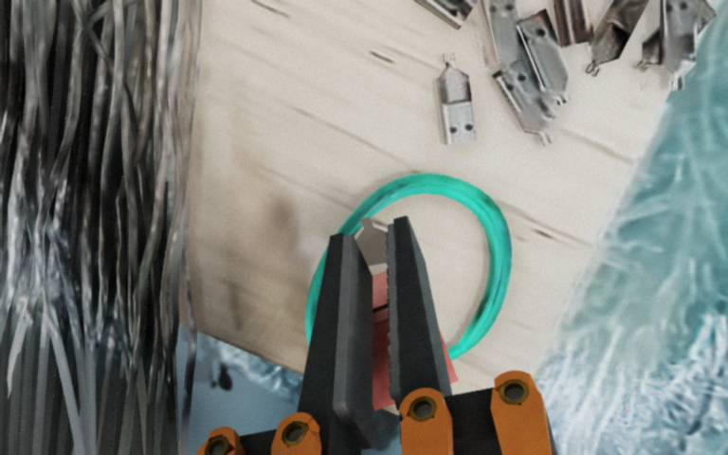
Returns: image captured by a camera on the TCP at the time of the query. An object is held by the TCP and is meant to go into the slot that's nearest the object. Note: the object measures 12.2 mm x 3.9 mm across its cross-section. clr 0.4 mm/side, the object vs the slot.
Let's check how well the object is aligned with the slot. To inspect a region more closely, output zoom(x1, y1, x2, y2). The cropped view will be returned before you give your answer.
zoom(330, 220, 470, 360)
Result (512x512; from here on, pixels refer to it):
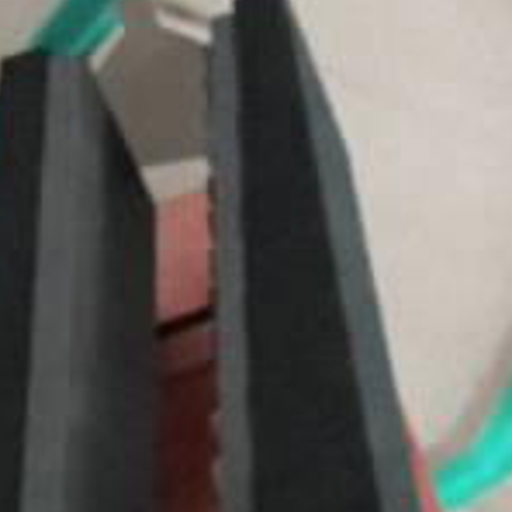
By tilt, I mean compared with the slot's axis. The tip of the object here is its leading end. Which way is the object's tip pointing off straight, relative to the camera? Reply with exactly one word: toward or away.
away
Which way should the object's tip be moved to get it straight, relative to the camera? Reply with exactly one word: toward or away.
toward
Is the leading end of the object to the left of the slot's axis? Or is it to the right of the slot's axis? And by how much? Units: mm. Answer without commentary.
2.3 mm right
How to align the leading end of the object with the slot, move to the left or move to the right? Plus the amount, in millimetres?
2.3 mm left
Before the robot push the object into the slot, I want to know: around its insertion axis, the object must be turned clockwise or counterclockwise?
Counterclockwise
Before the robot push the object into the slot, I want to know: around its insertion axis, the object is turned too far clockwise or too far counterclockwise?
Too far clockwise
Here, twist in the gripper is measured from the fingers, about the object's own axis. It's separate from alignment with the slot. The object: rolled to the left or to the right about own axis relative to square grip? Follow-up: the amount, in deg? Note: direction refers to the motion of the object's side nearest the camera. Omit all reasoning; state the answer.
6 degrees left
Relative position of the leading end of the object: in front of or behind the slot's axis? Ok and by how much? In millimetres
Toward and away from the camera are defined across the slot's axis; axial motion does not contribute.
2.0 mm in front
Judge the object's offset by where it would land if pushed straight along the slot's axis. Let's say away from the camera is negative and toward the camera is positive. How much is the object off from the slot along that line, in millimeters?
+2.0 mm
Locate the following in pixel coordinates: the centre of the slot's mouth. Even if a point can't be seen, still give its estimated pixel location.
(220, 309)
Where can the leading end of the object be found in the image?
(195, 170)
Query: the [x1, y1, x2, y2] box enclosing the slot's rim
[152, 278, 289, 340]
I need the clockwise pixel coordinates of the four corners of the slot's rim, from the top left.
(152, 326), (285, 278), (289, 291), (153, 340)
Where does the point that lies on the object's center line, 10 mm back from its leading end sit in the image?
(158, 85)
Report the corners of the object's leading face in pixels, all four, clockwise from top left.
(133, 168), (262, 144), (258, 173), (127, 196)
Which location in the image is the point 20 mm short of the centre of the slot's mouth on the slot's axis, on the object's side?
(143, 105)
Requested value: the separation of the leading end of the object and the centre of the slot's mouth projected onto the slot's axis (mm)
13.2
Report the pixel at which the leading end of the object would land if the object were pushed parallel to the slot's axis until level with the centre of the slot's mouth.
(245, 306)
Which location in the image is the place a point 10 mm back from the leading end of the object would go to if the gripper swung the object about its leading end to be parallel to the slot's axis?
(155, 66)
